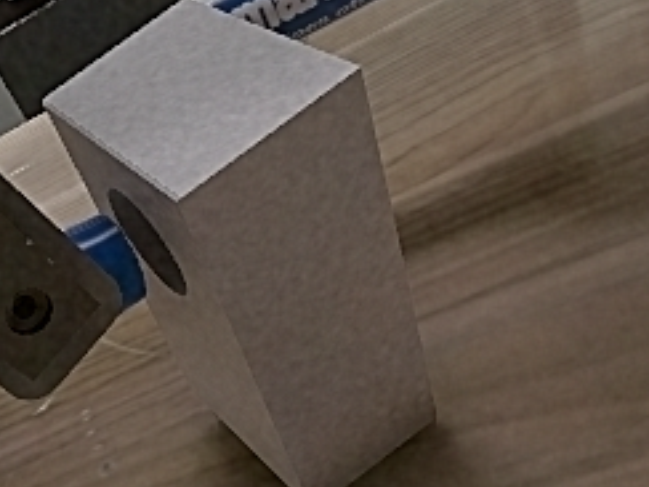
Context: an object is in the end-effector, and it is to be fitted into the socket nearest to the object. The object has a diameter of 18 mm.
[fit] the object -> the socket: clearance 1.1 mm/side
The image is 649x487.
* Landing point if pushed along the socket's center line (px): (138,244)
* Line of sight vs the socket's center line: 78 degrees
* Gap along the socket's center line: 3.2 mm
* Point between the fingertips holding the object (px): (16,294)
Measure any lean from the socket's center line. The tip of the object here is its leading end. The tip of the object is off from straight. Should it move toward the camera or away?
toward
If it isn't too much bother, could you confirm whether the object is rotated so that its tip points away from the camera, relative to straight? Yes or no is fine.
Yes
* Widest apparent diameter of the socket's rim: 131 px
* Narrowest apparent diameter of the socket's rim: 28 px
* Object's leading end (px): (122,255)
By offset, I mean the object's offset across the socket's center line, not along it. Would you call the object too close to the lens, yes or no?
No
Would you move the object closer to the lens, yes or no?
Yes
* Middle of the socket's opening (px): (146,242)
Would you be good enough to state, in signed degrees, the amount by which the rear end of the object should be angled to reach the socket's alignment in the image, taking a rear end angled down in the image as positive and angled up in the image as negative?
+7°
